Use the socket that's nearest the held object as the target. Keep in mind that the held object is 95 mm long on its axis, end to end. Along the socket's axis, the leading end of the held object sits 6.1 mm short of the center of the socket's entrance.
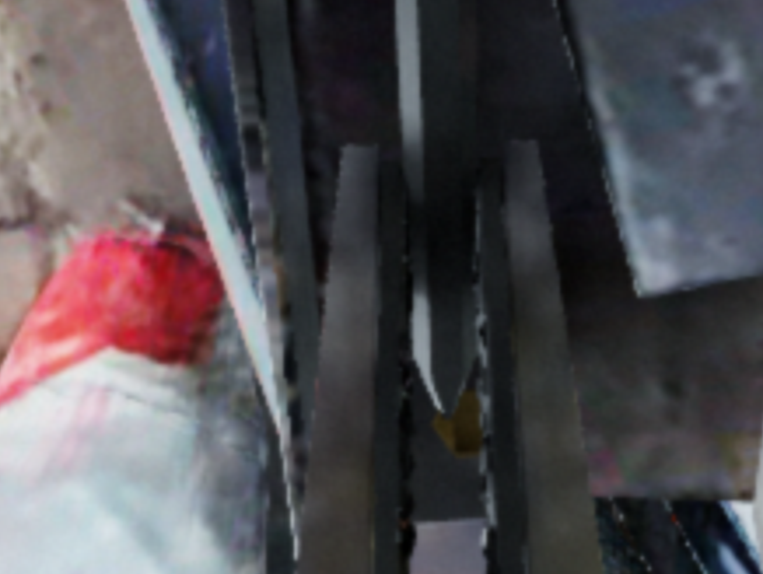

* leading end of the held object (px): (447, 416)
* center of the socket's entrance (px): (474, 421)
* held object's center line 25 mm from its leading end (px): (444, 301)
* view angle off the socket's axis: 35°
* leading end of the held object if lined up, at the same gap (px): (474, 392)
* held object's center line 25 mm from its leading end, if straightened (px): (445, 284)
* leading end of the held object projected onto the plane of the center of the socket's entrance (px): (447, 446)
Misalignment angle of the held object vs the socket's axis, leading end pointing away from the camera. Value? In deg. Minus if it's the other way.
5
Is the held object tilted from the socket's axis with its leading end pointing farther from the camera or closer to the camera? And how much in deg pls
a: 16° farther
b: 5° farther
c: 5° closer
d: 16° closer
b
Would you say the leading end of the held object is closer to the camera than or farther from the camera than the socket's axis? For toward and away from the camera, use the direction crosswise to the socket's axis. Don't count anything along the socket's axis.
closer
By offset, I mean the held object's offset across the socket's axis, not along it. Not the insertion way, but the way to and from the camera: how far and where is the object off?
3.7 mm too close to the camera
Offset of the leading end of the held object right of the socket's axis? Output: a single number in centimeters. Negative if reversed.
-0.36
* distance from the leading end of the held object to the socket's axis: 0.51 cm
